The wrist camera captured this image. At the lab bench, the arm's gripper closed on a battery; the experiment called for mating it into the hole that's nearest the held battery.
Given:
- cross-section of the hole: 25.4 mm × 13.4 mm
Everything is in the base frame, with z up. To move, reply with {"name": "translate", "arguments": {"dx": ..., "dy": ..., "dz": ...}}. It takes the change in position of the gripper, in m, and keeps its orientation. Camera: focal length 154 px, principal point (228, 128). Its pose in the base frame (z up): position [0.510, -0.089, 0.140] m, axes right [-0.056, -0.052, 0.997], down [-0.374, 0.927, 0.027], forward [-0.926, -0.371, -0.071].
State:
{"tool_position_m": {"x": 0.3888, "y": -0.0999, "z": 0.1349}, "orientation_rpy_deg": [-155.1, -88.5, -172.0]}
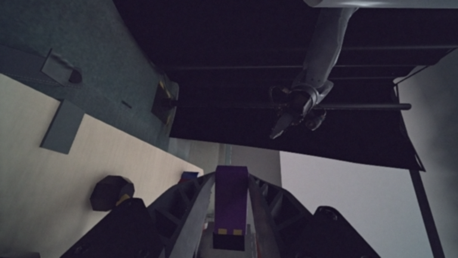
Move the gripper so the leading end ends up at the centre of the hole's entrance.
{"name": "translate", "arguments": {"dx": 0.0015, "dy": 0.0071, "dz": -0.0015}}
